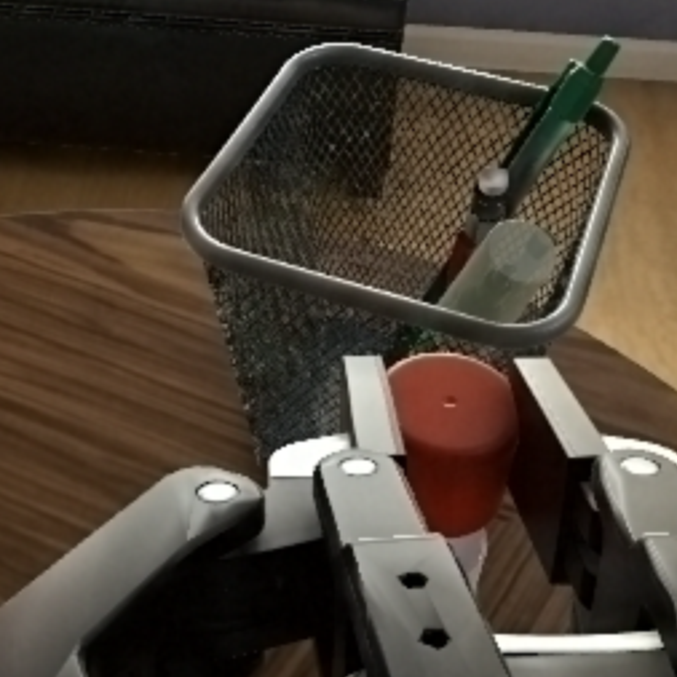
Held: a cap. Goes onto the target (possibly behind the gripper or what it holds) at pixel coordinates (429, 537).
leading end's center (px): (432, 481)
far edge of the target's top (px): (440, 489)
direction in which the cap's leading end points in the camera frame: [-0.04, 0.70, 0.71]
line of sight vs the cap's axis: 40°
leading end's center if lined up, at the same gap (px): (442, 484)
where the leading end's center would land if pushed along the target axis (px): (420, 535)
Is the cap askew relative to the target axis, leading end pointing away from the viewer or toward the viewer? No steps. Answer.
toward
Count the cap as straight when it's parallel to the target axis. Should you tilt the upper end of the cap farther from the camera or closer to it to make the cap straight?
closer
